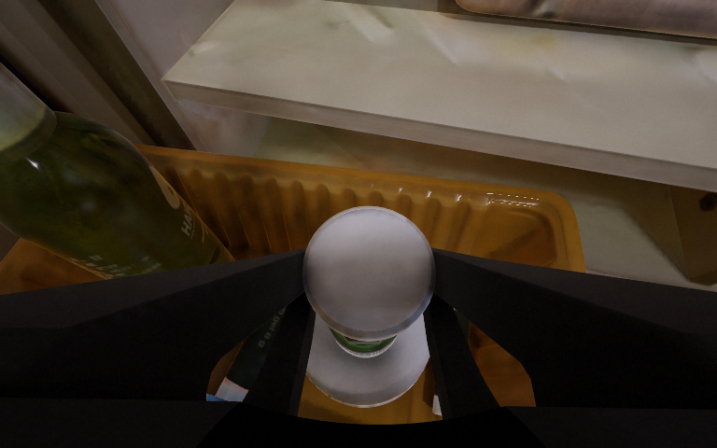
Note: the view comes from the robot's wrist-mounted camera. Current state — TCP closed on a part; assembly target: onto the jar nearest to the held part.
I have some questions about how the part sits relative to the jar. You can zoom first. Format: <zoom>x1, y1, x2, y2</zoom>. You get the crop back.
<zoom>220, 160, 480, 420</zoom>
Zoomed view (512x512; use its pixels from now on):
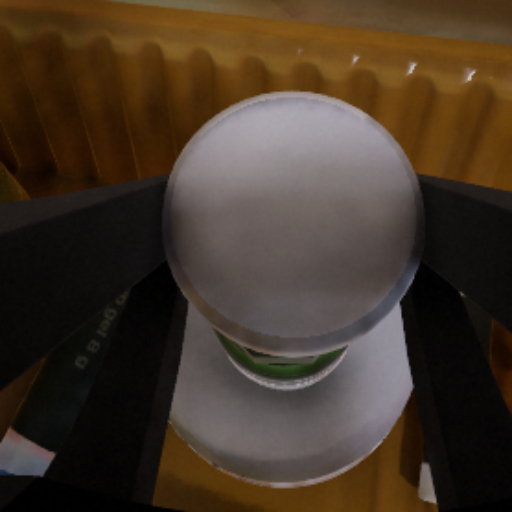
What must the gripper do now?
Swing the part's tail end 7° away from the camera, pivoting on its lower end. Shift the part 2 mm left and 2 mm away from the camera. Then push it straight on.
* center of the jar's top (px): (283, 285)
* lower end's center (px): (292, 227)
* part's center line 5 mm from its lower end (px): (292, 217)
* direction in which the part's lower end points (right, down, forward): [0.03, 0.40, 0.92]
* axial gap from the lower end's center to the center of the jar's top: 34 mm
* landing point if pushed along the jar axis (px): (294, 298)
